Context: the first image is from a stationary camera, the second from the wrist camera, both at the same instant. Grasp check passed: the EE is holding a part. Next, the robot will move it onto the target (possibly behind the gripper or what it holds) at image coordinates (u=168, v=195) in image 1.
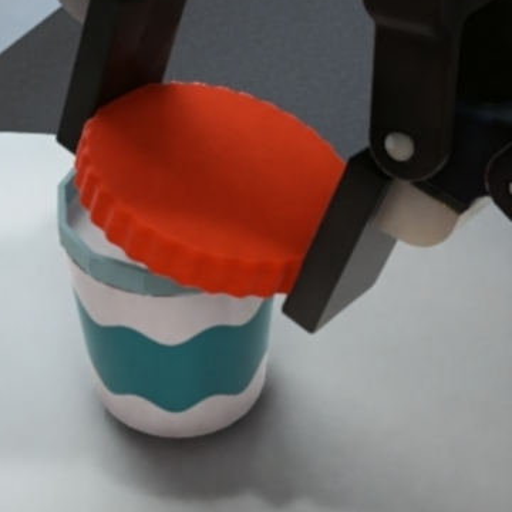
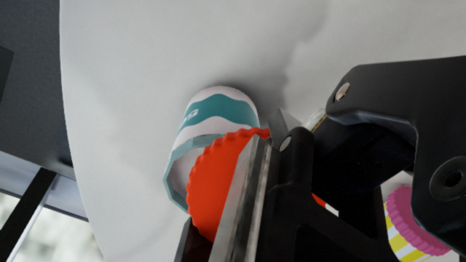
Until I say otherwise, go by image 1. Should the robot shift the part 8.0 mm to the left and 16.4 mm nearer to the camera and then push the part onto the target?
Not yet. That move goes the wrong way. Swing the part's rear end 17° to the left, pivoting on its leading end. Move the part 8.0 mm to the left and 16.4 mm further from the camera. Then slide it straight on.

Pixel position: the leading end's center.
(210, 198)

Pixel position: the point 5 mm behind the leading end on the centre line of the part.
(218, 178)

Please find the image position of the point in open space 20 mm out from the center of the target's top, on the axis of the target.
(163, 114)

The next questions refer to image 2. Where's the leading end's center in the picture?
(255, 190)

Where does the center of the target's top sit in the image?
(217, 185)

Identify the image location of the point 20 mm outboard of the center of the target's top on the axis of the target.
(214, 222)

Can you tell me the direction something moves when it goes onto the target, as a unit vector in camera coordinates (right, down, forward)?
[0.01, -0.59, 0.81]

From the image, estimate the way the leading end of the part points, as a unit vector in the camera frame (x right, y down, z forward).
[0.03, -0.33, 0.94]

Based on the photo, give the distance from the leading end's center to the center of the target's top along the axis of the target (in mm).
12.3 mm

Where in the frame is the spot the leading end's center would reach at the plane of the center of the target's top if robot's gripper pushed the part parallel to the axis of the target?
(254, 168)

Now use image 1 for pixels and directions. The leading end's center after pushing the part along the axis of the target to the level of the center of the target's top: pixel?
(212, 248)
